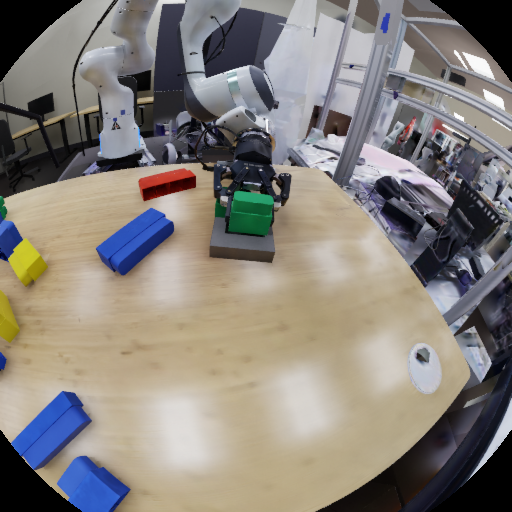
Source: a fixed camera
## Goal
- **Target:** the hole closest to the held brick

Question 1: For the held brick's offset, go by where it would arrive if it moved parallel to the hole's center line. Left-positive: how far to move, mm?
4.1 mm

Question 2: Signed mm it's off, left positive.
-4.1 mm
